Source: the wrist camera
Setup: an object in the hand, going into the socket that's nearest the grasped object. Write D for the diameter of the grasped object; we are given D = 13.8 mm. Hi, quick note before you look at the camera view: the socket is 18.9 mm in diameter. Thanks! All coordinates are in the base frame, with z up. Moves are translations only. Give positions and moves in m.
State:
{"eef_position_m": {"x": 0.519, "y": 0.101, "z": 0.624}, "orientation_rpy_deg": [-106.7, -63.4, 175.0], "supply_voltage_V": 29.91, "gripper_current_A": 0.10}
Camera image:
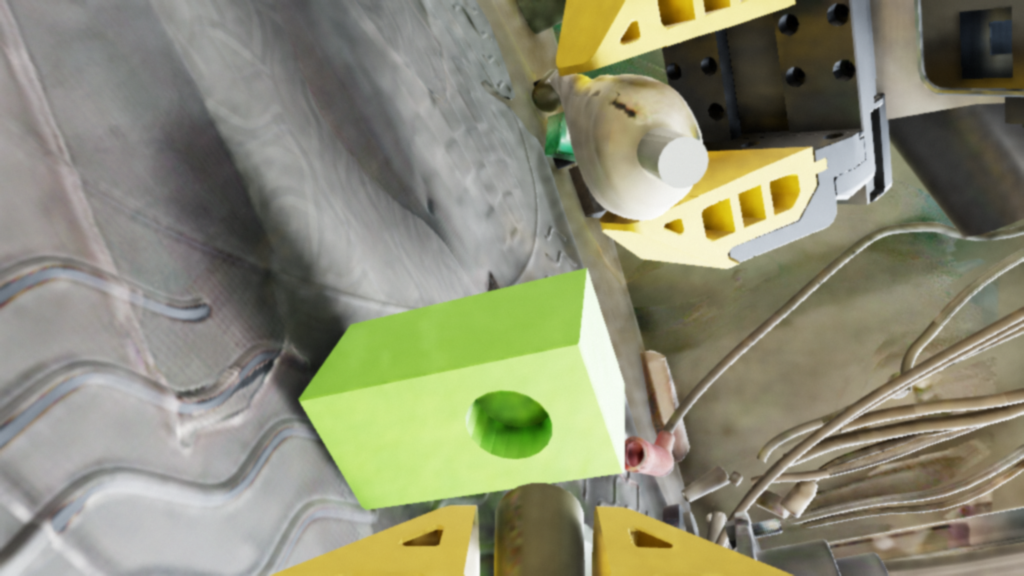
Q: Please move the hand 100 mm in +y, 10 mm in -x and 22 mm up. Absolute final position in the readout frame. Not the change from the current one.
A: {"x": 0.509, "y": 0.201, "z": 0.646}
